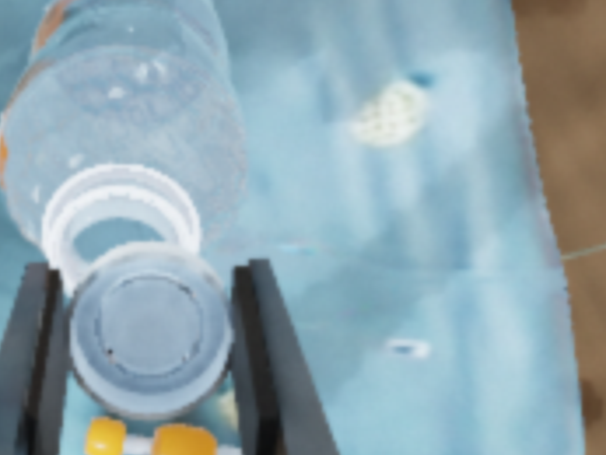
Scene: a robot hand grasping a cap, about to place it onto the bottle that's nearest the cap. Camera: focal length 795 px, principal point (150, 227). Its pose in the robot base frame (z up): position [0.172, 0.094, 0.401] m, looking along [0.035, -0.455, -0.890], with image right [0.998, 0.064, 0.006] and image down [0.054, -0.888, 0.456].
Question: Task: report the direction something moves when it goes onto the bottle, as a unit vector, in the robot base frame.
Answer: [0.00, 0.00, -1.00]
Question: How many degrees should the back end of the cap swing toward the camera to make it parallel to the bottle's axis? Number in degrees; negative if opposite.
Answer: -18
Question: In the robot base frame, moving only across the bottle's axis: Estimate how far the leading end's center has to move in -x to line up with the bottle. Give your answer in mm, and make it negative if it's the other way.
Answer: 7.0
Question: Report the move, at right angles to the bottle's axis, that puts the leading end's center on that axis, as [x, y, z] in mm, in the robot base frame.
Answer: [-7.0, -0.8, 0.0]
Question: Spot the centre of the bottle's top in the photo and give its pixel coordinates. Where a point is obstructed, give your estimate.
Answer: (119, 266)
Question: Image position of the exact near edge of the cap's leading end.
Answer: (152, 240)
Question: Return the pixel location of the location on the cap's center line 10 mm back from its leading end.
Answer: (150, 334)
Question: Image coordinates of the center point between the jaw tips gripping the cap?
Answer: (149, 312)
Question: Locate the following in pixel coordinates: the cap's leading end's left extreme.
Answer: (68, 318)
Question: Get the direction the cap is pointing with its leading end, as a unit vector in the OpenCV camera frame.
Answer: [0.00, -0.17, 0.99]
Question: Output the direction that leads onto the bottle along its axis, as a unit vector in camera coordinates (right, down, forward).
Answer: [-0.01, -0.46, 0.89]
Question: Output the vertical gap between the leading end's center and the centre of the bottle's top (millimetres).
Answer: 23.4 mm
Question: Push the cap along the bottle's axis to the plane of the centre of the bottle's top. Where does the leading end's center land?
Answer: (149, 264)
